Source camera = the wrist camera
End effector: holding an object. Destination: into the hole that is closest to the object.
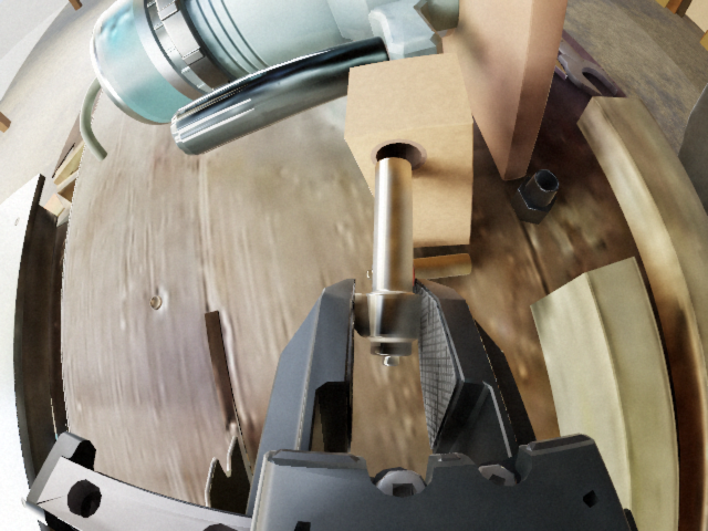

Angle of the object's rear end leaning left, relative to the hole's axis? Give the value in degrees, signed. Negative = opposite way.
+1

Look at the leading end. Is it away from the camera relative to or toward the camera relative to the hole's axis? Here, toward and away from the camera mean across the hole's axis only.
Away

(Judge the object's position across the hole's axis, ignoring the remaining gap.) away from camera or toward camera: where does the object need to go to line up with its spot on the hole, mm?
toward camera, 2 mm

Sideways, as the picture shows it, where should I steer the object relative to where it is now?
Further right

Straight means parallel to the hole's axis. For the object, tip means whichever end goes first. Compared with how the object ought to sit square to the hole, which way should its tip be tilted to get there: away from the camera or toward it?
Away from the camera

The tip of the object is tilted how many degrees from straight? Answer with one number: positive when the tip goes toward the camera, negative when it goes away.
+6°
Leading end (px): (393, 165)
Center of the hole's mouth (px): (398, 157)
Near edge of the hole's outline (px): (398, 142)
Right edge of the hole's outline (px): (422, 156)
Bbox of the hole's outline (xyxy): [376, 142, 421, 169]
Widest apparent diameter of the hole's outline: 45 px
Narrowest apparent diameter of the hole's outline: 27 px
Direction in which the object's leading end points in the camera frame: [0.04, -0.98, 0.21]
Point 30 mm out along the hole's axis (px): (400, 241)
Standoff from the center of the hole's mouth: 2 mm
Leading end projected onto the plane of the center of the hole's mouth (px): (393, 161)
